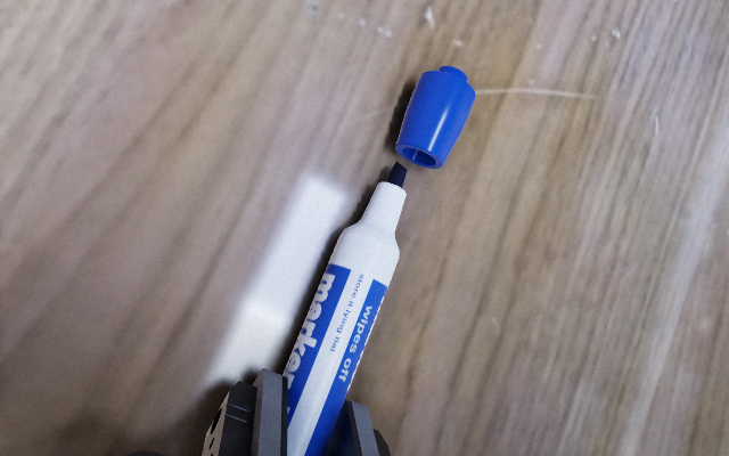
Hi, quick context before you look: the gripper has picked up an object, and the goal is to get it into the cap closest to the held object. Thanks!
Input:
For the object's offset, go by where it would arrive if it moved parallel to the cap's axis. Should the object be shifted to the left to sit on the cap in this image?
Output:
No
